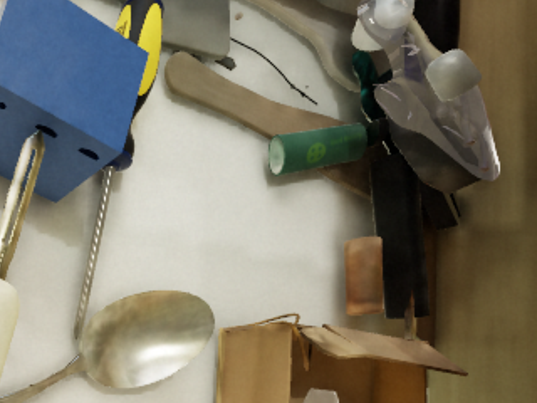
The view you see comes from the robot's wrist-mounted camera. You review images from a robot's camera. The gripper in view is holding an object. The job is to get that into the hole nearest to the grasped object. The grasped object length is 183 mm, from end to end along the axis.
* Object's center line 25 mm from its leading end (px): [23, 182]
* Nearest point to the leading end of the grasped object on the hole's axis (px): [46, 134]
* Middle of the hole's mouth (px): [47, 130]
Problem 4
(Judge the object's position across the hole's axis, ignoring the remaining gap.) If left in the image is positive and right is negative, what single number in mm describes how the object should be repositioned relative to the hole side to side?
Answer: -2.8 mm
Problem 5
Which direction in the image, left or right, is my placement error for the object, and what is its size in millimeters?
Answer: Left, 2.8 mm
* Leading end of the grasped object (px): [40, 130]
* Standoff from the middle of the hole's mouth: 1.9 mm
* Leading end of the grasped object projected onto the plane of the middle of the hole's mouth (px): [41, 126]
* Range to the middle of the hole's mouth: 20.9 cm
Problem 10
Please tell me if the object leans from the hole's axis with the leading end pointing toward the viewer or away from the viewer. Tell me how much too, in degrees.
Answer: Toward, 1 deg
